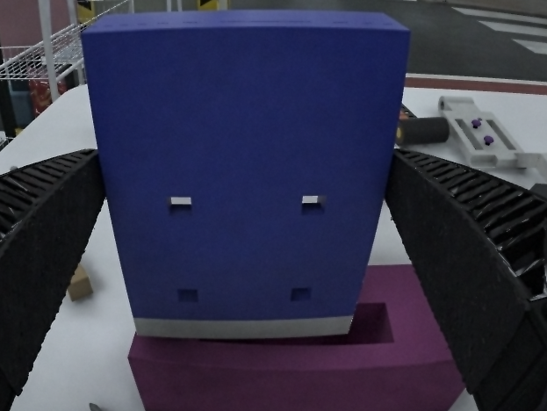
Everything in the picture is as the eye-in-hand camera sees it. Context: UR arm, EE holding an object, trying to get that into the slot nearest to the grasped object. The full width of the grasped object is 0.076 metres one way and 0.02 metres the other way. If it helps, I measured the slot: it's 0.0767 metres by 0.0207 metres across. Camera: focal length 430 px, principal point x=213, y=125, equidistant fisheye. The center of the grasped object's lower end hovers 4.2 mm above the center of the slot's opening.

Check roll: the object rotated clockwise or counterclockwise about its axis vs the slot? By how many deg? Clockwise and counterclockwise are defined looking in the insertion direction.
counterclockwise, 4 deg

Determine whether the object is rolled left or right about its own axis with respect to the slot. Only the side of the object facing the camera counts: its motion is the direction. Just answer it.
right

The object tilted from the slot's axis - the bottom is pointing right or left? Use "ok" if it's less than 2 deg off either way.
ok

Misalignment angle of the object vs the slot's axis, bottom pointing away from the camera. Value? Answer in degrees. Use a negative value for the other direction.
0
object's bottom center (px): x=242, y=317
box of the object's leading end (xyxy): [137, 294, 348, 335]
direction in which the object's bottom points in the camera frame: [0.03, 0.90, 0.44]
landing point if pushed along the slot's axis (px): x=242, y=324
